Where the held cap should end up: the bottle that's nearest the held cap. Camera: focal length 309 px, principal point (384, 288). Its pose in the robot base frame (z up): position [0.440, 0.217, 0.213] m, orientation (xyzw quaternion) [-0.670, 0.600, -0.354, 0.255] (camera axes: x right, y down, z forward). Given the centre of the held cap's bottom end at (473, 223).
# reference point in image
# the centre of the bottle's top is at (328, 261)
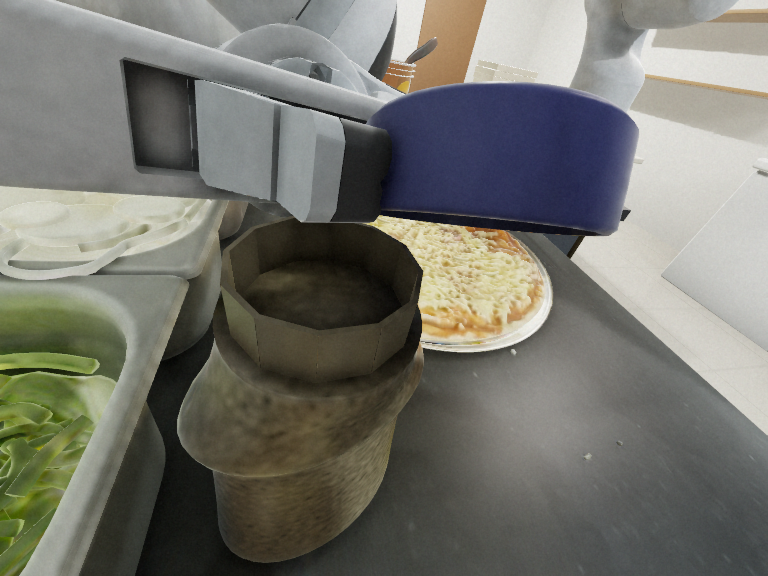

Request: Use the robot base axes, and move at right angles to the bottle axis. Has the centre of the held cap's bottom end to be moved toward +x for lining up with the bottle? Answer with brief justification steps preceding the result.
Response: Move to the right ≈ -33.2 mm, along [-0.12, -0.99, 0.00]
Move away from the viewer ≈ -7.3 mm, along [0.99, -0.12, 0.00]
x: -33.2 × -0.12 + -7.3 × 0.99 = -3.2 mm
=> No
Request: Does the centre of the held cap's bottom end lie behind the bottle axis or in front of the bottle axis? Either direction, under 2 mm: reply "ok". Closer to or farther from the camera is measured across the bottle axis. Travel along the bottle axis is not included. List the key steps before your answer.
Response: Leading end at (473, 223), bottle at (328, 261)
Gap along the axis ≈ 15.6 mm
Pushed straight on, it lands at (453, 274)
Its miss has a component of 15.5 px away from the viewer
Scale that way ≈ 2.12 px/mm
Offset = 15.5 / 2.12 = 7.3 mm
=> Behind
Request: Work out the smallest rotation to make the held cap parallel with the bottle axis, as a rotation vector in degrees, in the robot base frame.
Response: [3, -28, 0]
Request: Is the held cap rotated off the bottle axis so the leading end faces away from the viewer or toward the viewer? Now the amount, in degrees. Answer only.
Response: 27° toward
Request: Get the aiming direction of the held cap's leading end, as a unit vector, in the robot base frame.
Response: [-0.46, -0.06, -0.88]
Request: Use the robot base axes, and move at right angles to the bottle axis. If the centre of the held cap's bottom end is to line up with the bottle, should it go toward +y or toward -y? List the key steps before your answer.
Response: Move to the right ≈ -33.2 mm, along [-0.12, -0.99, 0.00]
Move away from the viewer ≈ -7.3 mm, along [0.99, -0.12, 0.00]
y: -33.2 × -0.99 + -7.3 × -0.12 = 33.7 mm
=> +y
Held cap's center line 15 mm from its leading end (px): (483, 158)
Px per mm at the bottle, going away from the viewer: 2.4
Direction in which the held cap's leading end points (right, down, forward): [-0.11, 0.98, 0.19]
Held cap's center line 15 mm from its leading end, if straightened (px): (497, 160)
